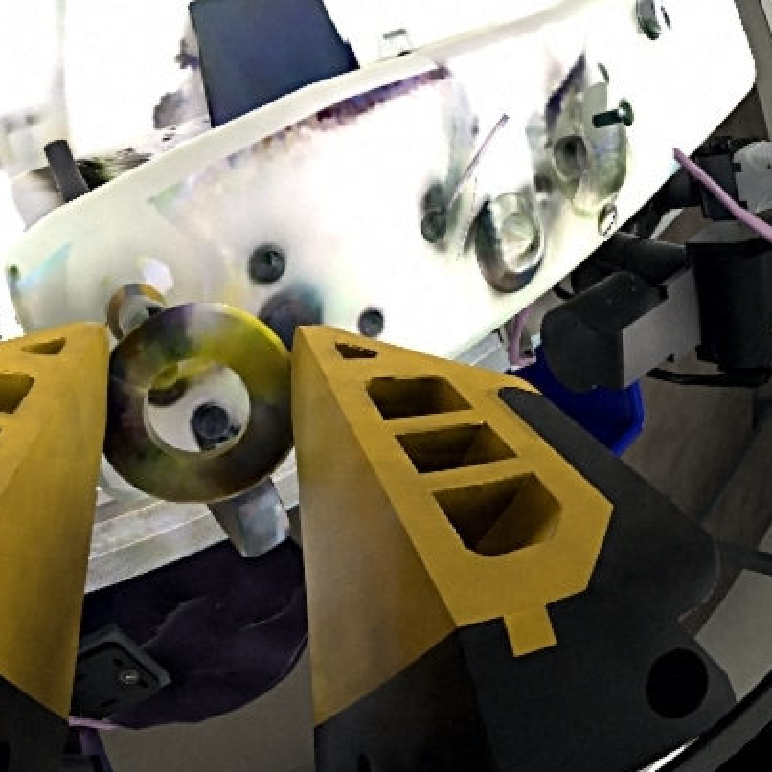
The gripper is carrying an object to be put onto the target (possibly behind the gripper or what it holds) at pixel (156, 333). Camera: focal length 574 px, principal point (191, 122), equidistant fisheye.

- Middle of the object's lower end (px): (195, 402)
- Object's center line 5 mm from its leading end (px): (195, 409)
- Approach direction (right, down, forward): [-0.24, 0.20, 0.95]
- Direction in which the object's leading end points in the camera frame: [0.03, 0.26, 0.97]
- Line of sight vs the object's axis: 13°
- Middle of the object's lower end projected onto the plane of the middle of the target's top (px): (175, 381)
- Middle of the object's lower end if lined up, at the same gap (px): (174, 348)
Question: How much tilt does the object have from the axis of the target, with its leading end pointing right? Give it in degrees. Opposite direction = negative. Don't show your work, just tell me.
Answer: 16
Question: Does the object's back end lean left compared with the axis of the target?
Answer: Yes
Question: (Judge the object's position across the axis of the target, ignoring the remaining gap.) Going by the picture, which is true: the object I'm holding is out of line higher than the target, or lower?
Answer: lower
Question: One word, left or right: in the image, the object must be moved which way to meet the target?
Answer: left
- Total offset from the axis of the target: 1.1 cm
